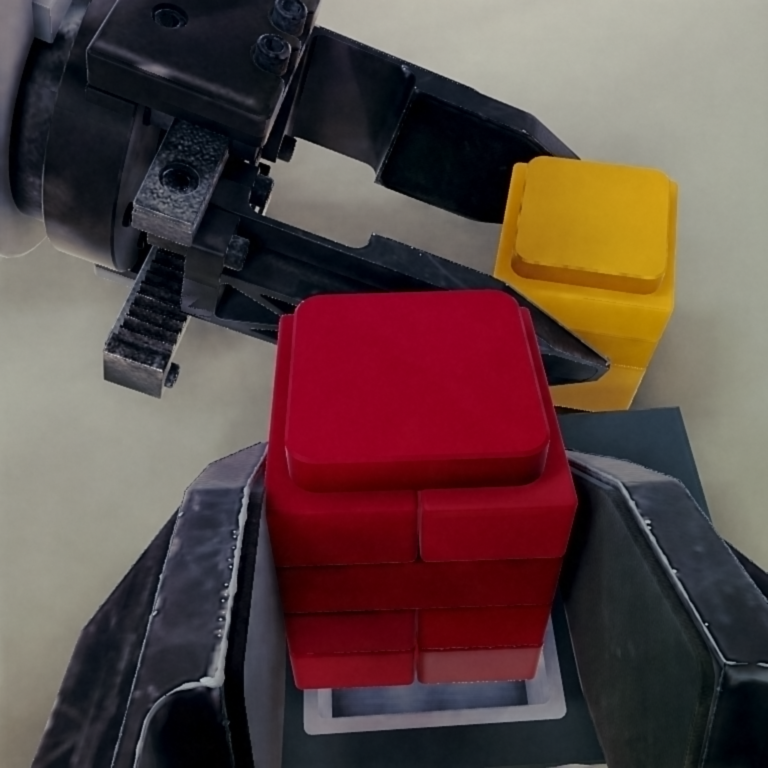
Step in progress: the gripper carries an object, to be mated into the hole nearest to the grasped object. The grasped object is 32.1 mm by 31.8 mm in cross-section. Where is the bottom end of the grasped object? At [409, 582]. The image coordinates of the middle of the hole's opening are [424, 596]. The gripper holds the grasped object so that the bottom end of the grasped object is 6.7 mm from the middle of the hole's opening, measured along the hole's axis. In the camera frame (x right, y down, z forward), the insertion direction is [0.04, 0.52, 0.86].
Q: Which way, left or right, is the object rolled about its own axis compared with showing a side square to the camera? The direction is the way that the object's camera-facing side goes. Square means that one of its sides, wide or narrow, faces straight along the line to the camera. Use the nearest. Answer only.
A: right
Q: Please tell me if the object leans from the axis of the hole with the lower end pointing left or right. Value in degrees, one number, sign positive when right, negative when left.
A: -0.9
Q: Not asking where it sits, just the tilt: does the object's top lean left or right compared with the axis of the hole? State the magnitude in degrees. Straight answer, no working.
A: 0.9° right
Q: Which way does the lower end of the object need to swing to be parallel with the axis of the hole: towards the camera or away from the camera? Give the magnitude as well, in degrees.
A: 14.8° away
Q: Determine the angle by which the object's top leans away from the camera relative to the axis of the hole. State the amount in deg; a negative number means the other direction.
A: 14.8
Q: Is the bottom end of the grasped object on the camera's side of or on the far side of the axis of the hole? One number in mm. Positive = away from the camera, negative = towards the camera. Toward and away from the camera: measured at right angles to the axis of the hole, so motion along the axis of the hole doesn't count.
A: 0.2
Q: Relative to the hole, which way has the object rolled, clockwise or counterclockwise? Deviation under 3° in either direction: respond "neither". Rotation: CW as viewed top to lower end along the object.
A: neither
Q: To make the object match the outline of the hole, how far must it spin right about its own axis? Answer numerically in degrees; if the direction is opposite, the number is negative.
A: 0.8
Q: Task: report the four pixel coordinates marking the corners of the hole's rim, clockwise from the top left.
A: [315, 503], [517, 490], [550, 703], [318, 719]
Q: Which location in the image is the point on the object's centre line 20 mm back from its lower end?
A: [410, 497]
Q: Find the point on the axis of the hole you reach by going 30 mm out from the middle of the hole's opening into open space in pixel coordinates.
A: [426, 524]
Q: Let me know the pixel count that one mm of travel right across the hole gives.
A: 6.5
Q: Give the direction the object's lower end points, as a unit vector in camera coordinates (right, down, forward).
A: [0.01, 0.72, 0.69]
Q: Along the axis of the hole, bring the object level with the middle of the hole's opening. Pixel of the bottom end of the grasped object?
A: [409, 595]
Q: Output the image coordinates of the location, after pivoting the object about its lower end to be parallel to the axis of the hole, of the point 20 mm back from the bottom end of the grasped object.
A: [407, 533]
